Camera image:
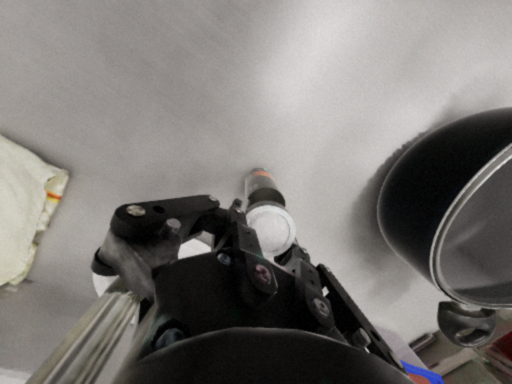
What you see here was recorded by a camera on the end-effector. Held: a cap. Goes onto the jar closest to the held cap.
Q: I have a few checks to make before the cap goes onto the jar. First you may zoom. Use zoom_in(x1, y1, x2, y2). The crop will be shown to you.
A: zoom_in(210, 150, 320, 260)
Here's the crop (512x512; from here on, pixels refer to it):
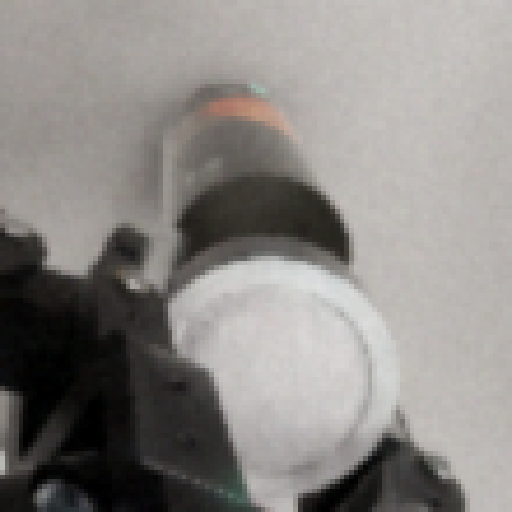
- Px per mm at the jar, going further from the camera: 4.2
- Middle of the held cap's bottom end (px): (263, 350)
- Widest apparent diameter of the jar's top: 187 px
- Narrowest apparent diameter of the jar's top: 168 px
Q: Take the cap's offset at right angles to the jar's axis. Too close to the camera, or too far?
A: Too close.
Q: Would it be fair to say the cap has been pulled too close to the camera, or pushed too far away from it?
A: pulled
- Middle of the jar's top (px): (258, 263)
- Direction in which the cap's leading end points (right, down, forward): [0.01, -0.22, 0.97]
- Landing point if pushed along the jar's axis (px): (243, 258)
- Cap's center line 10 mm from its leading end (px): (267, 376)
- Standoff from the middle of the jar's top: 36.8 mm
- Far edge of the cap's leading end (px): (288, 454)
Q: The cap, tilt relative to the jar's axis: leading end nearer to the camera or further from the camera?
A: Further
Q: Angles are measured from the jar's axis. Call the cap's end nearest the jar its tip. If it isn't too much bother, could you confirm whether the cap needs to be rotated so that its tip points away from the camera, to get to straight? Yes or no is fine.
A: No
